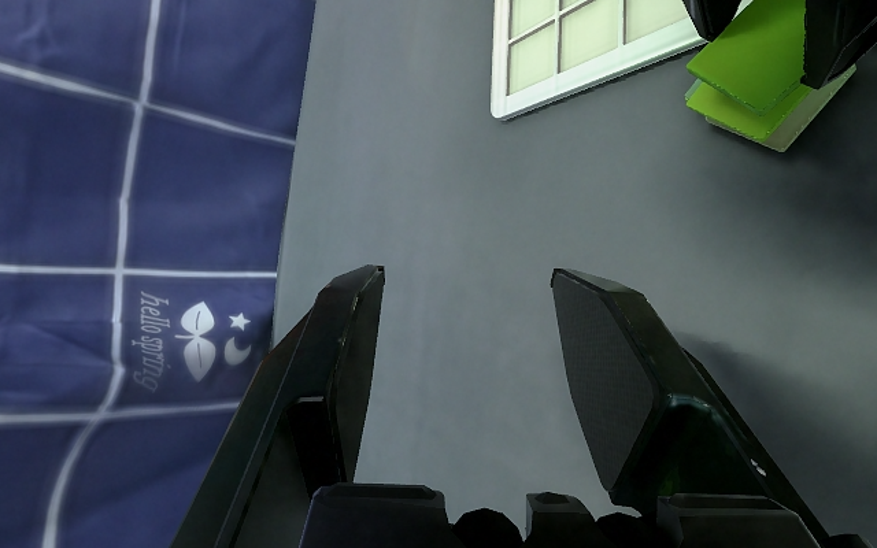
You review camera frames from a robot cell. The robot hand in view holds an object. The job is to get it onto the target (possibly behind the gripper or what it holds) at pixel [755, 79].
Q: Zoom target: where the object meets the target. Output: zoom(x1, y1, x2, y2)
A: zoom(597, 0, 877, 280)
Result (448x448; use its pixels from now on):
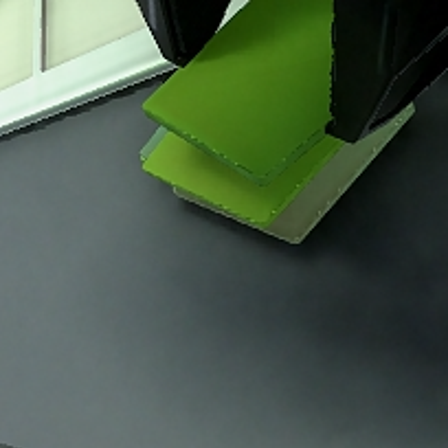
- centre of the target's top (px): (253, 127)
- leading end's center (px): (274, 82)
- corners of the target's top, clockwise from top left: (244, 32), (398, 75), (262, 226), (138, 168)
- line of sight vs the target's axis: 27°
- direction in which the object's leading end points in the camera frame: [0.67, 0.21, 0.71]
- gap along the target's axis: 13.1 mm
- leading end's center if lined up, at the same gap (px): (234, 98)
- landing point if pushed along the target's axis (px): (290, 114)

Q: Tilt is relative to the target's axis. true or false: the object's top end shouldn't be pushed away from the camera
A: true

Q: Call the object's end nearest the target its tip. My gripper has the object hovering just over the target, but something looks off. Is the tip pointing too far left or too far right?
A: Too far left.

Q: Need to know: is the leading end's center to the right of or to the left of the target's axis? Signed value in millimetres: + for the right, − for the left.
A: 5.1

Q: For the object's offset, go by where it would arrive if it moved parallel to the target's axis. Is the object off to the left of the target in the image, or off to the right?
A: It's off to the right.

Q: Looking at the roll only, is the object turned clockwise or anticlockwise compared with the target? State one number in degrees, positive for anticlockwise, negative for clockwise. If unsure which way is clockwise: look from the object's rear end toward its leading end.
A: -7

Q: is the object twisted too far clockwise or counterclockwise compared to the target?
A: clockwise

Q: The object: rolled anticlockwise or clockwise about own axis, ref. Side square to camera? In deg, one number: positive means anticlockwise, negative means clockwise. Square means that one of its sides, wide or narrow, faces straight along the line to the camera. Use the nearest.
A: 35
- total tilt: 10°
